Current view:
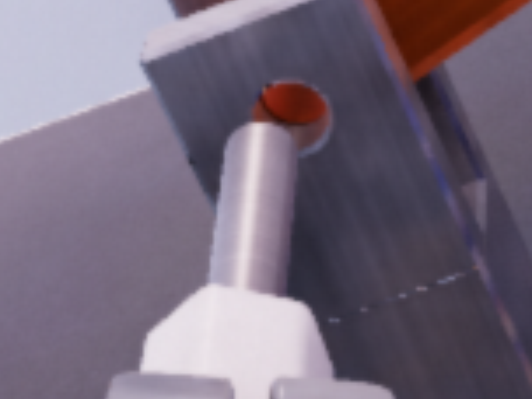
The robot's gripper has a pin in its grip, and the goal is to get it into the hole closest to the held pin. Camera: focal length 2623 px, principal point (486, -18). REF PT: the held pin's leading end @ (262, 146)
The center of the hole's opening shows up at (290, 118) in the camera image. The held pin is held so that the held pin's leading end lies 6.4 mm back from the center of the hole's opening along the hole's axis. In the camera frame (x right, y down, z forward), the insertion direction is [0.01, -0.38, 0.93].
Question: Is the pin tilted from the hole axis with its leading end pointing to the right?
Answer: no

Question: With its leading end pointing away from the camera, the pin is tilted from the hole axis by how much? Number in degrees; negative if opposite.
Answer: -7

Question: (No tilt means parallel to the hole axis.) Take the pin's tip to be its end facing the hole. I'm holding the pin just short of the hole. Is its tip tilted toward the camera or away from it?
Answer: Toward the camera.

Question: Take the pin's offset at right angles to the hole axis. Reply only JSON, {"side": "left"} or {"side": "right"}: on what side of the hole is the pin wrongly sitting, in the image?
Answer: {"side": "left"}

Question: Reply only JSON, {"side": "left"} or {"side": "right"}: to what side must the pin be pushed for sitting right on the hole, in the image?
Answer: {"side": "right"}

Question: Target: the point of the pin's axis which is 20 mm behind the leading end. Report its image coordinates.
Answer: (247, 289)

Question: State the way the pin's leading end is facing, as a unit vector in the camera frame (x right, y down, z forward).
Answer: [-0.01, -0.50, 0.87]

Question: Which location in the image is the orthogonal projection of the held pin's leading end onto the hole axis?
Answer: (284, 150)

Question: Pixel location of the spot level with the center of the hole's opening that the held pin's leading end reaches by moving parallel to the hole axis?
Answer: (269, 113)
